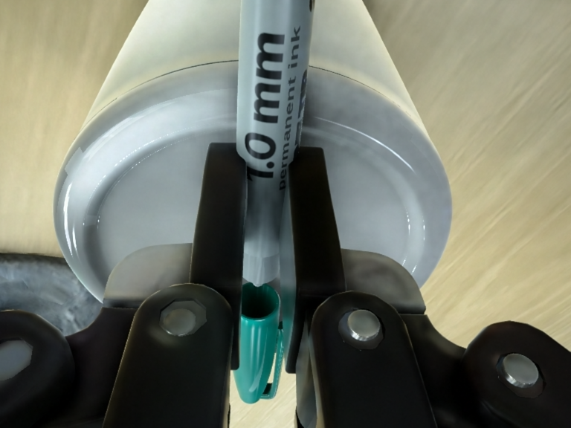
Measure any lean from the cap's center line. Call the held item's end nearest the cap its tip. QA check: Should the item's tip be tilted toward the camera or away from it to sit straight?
The tip should be tilted 2° toward the camera.
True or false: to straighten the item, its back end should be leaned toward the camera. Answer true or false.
false
